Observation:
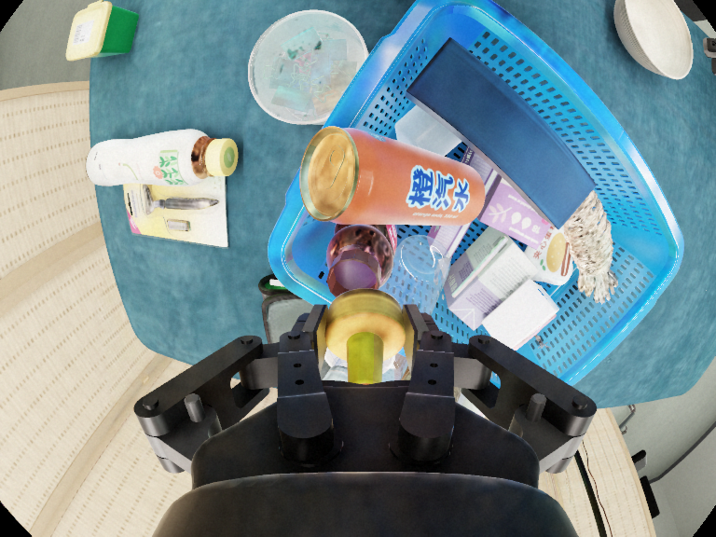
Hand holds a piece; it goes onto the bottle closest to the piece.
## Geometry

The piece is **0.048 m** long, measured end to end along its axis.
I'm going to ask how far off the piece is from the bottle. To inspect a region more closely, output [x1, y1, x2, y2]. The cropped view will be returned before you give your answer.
[230, 220, 460, 450]
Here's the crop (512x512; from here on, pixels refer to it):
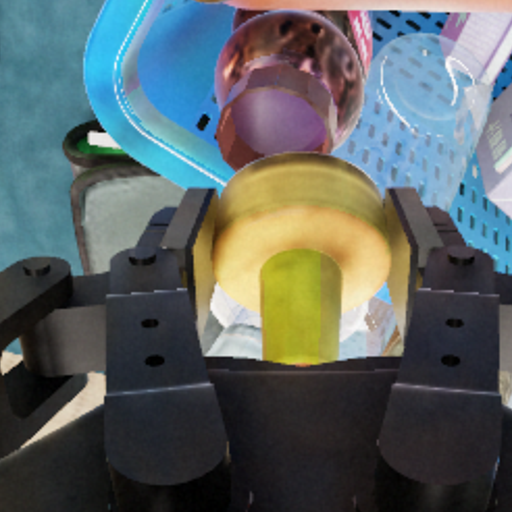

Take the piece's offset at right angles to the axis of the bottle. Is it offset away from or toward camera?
Toward

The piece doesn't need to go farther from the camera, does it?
Yes, it does.

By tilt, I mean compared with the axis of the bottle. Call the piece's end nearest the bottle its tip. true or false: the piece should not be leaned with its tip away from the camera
false

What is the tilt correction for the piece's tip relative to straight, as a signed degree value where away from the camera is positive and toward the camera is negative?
+8°

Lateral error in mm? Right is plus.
12 mm

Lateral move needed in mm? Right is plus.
-12 mm

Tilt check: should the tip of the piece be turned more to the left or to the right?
right

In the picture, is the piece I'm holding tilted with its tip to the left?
Yes
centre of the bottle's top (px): (273, 139)
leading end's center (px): (301, 211)
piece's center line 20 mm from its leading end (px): (300, 274)
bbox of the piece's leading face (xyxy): [218, 147, 383, 264]
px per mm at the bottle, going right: 3.4
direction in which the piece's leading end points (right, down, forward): [0.02, -0.59, 0.81]
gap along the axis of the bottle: 36 mm
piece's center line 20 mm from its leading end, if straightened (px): (291, 263)
